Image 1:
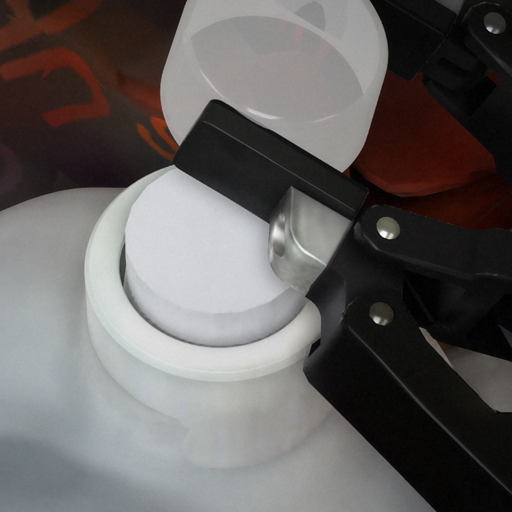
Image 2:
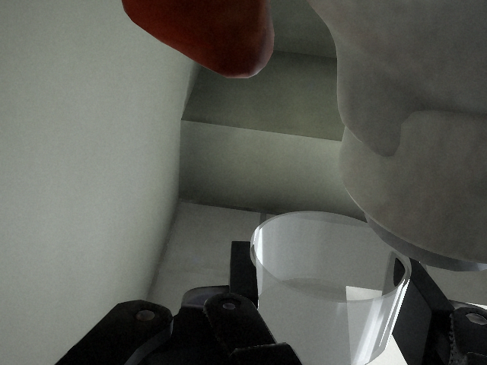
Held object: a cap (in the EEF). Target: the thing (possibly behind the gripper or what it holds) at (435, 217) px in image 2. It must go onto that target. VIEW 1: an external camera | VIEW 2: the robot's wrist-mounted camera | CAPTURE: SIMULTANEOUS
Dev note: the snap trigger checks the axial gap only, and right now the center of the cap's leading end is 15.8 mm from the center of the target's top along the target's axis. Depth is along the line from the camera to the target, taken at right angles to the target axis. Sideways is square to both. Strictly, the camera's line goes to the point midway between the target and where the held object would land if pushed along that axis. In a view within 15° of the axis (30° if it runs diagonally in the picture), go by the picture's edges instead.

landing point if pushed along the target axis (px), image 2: (340, 208)
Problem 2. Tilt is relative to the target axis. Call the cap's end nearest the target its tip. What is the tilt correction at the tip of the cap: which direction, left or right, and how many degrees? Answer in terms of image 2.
Right, 5°
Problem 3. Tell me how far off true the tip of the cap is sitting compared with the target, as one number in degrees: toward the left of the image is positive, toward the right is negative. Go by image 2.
5°
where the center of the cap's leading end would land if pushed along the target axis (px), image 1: (263, 145)
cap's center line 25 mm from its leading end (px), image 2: (317, 318)
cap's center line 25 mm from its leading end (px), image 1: (286, 38)
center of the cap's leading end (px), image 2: (329, 250)
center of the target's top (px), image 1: (218, 235)
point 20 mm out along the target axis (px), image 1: (219, 180)
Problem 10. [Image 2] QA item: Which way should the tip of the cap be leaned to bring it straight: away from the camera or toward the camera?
The tip should be leaned 9° toward the camera.
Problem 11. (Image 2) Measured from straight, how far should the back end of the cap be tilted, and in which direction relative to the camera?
9°, away from the camera
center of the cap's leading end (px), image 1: (265, 101)
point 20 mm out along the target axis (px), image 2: (414, 269)
